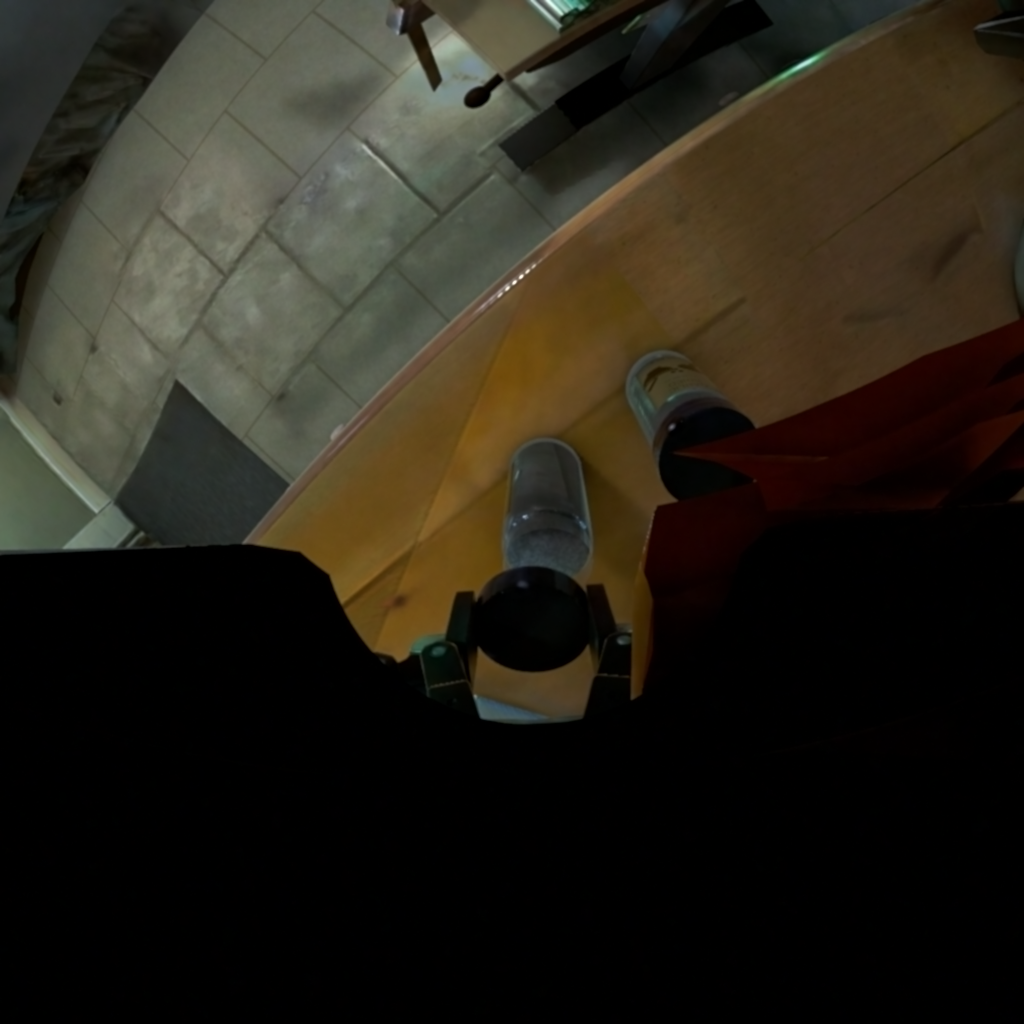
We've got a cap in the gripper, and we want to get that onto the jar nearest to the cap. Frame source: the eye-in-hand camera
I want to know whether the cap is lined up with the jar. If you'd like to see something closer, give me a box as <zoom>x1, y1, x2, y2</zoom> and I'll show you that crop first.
<zoom>370, 480, 620, 730</zoom>
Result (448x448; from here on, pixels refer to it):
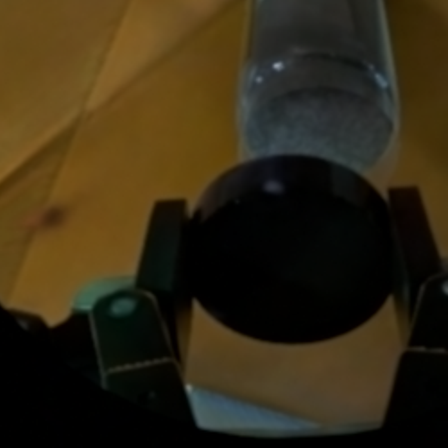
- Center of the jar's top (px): (318, 132)
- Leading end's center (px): (291, 235)
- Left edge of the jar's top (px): (245, 132)
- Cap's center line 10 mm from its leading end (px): (290, 266)
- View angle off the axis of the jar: 37°
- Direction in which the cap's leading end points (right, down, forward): [0.05, -0.50, 0.87]
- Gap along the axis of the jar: 37.8 mm
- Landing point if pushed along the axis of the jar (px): (292, 130)
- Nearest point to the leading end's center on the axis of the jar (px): (321, 236)
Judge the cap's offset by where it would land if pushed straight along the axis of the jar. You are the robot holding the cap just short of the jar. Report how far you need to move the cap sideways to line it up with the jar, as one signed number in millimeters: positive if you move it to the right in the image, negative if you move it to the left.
+6.4 mm
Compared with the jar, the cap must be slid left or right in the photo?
Right
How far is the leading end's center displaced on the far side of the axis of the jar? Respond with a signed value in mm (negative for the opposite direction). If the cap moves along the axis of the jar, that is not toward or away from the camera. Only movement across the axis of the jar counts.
-0.6
